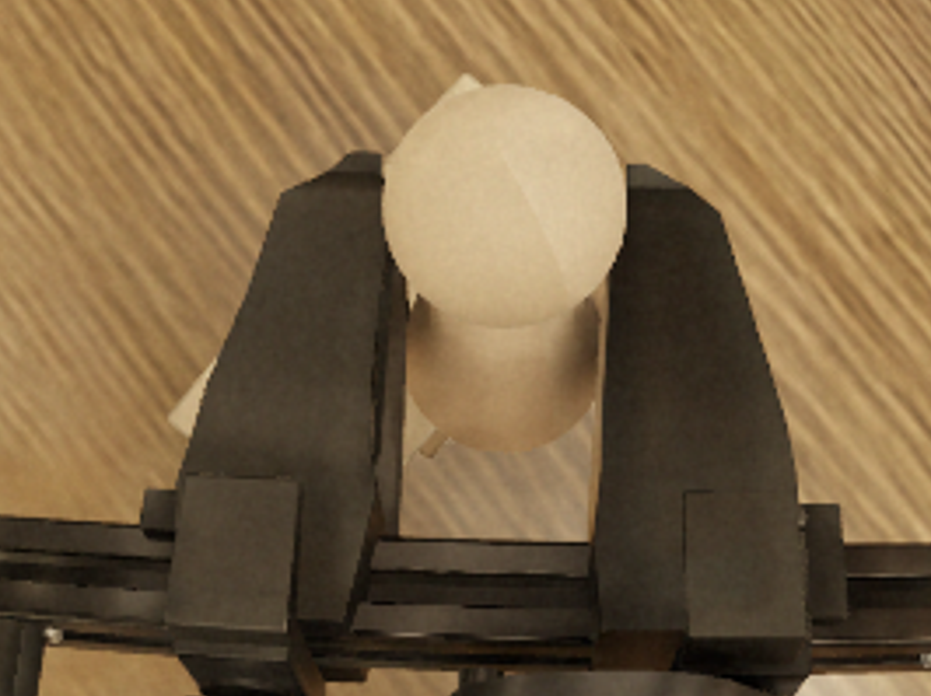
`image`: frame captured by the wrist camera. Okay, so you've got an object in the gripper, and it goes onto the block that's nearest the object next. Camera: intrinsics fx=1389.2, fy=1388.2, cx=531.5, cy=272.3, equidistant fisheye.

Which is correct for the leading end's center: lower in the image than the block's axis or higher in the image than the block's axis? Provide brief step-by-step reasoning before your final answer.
Leading end at (504, 352), block at (393, 314)
Gap along the axis ≈ 15.2 mm
Pushed straight on, it lands at (503, 350)
Its miss has a component of 35.8 px toward the bottom of the picture
Scale that way ≈ 7.71 px/mm
Offset = 35.8 / 7.71 = 4.6 mm
=> lower

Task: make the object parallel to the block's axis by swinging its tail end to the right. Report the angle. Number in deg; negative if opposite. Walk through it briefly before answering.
Leading end at (504, 352)
50 mm back along its center line: (504, 207)
If it were straight, that would be at (507, 363)
The difference has a component of 2.7 px to the left
At about 12.01 px/mm, that's 2.7 / 12.01 = 0.2 mm
Its tail end leans asin(0.2 / 50) = 0° that way
=> 0

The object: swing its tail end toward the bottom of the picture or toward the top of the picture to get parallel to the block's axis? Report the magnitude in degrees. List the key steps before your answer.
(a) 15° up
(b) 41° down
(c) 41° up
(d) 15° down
Leading end at (504, 352)
50 mm back along its center line: (504, 207)
If it were straight, that would be at (507, 363)
The difference has a component of 157.1 px toward the top of the picture
At about 12.0 px/mm, that's 157.1 / 12.0 = 13.1 mm
Its tail end leans asin(13.1 / 50) = 15° that way, so its leading end points toward the bottom of the picture
=> d

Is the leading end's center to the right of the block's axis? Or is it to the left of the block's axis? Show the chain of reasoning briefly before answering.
Leading end at (504, 352), block at (393, 314)
Gap along the axis ≈ 15.2 mm
Pushed straight on, it lands at (503, 350)
Its miss has a component of 110.4 px to the right
Scale that way ≈ 7.71 px/mm
Offset = 110.4 / 7.71 = 14.3 mm
=> right
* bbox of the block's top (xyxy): [163, 68, 628, 560]
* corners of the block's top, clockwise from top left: (464, 68), (628, 209), (324, 560), (163, 418)
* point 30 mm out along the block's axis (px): (372, 311)
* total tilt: 15°
